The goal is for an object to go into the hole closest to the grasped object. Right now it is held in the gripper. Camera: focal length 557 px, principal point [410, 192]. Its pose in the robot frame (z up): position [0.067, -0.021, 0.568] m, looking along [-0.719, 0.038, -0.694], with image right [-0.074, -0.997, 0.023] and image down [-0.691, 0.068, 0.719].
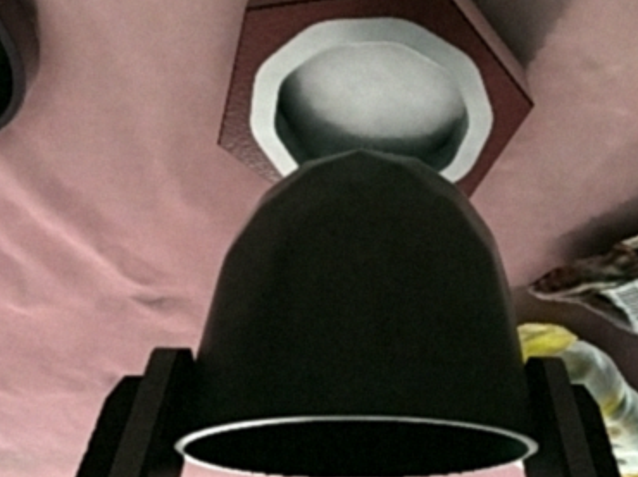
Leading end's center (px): [369, 197]
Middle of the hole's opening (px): [372, 126]
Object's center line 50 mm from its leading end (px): [362, 371]
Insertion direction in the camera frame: [-0.02, -0.72, 0.69]
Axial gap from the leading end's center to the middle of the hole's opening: 30.6 mm
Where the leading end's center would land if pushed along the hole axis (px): [371, 129]
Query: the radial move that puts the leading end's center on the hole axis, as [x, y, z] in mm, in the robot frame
[1.3, -0.2, 0.0]
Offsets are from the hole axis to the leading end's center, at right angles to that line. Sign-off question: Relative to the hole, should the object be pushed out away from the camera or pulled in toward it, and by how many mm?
In toward the camera, 1.3 mm
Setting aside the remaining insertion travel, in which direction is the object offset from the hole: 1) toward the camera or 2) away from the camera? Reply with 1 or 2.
2
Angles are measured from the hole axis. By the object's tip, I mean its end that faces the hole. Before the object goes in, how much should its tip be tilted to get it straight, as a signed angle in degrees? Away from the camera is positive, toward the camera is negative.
+10°
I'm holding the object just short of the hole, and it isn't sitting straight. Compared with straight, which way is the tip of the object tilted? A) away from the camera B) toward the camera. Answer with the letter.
B
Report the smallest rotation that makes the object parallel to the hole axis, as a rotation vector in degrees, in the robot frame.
[1, 10, 0]
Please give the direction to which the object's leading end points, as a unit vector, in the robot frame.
[0.17, -0.02, -0.99]
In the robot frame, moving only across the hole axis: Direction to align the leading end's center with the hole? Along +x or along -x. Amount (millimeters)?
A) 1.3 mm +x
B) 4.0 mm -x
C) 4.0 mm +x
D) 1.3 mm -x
A
